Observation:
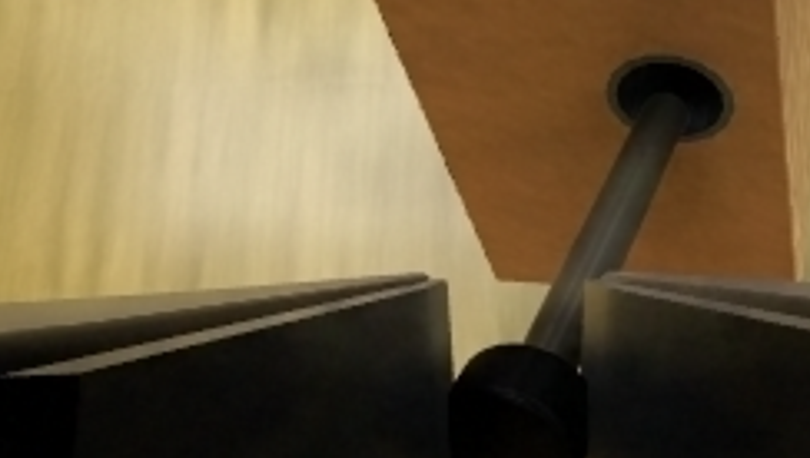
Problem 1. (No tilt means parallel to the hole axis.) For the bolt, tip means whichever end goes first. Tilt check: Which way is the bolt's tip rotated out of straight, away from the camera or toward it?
The tip is rotated 20° away from the camera.

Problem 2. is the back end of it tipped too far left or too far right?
left

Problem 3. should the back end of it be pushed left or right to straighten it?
right

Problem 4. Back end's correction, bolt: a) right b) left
a
